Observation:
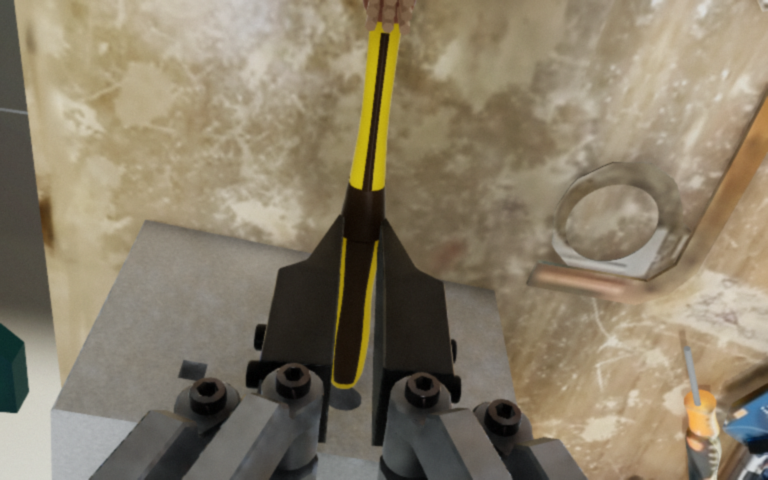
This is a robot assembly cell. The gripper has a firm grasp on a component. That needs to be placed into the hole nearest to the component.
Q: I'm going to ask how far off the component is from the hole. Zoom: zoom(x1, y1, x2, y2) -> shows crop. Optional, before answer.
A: zoom(270, 290, 420, 440)
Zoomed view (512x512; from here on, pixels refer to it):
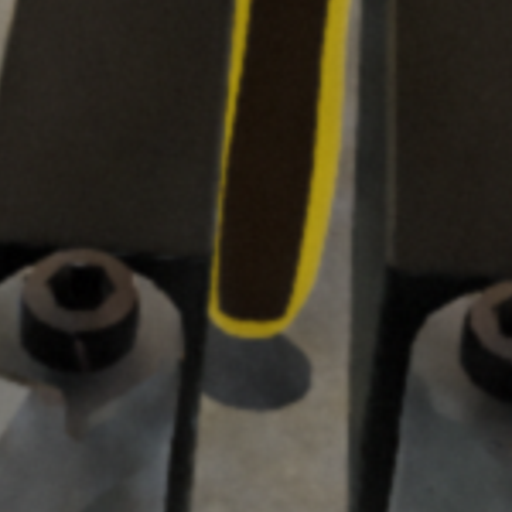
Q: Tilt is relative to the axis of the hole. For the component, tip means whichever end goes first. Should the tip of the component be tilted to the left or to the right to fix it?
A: The tip should be tilted to the left.
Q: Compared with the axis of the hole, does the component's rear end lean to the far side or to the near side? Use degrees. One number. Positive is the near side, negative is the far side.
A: 9
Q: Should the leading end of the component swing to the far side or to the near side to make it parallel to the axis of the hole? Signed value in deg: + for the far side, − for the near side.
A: -9
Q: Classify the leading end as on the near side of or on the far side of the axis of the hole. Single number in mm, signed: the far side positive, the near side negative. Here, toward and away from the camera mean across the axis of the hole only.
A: 3.4
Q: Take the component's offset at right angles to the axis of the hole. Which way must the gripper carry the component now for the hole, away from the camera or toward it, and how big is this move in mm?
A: Toward the camera, 3.4 mm.
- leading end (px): (248,326)
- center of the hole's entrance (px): (245,365)
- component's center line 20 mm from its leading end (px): (265,185)
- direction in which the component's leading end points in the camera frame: [-0.11, 0.73, 0.68]
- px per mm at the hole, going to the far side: 8.4
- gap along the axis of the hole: 1.3 mm
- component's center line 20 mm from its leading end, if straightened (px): (299,166)
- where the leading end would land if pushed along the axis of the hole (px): (245,335)
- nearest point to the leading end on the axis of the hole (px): (248,355)
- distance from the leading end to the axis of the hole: 3.5 mm
